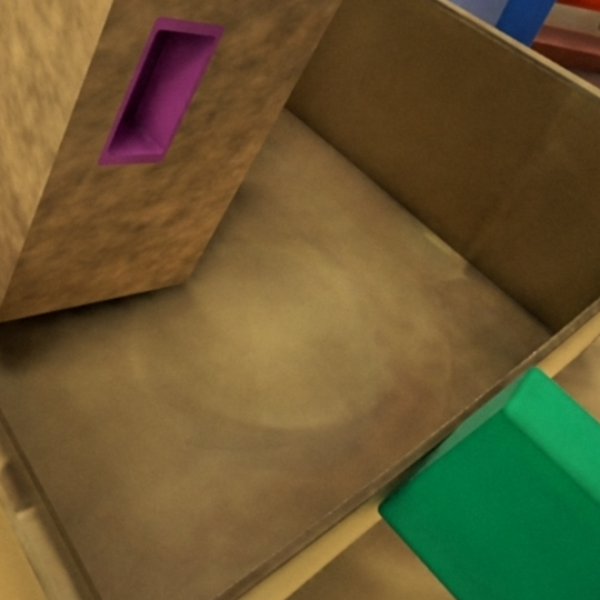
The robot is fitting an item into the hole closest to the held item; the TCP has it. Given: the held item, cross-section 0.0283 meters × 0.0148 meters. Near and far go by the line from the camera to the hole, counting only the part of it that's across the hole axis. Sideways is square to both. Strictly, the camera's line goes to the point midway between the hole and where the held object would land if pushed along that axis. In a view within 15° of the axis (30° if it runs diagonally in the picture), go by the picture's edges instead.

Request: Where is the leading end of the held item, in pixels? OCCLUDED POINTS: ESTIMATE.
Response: (452, 438)

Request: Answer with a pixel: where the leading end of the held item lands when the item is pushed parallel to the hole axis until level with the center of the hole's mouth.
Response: (144, 114)

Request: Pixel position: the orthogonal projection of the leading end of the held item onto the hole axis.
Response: (477, 415)

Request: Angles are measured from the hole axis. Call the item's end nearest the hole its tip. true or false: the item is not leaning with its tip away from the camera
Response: true

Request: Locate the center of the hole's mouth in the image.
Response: (160, 97)

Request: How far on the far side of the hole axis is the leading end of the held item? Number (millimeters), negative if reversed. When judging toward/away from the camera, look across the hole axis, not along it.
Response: 0.3

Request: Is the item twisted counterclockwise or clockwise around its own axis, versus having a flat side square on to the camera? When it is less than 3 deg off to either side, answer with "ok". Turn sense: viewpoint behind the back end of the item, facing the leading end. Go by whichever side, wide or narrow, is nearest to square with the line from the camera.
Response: Counterclockwise

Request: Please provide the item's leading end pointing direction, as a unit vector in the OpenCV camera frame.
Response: [-0.64, -0.67, 0.36]

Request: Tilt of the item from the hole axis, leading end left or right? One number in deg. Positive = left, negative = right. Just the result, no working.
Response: 1.2

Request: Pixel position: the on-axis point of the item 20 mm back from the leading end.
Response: (570, 557)

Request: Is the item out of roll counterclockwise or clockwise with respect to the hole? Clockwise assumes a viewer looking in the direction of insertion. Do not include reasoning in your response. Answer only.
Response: Counterclockwise
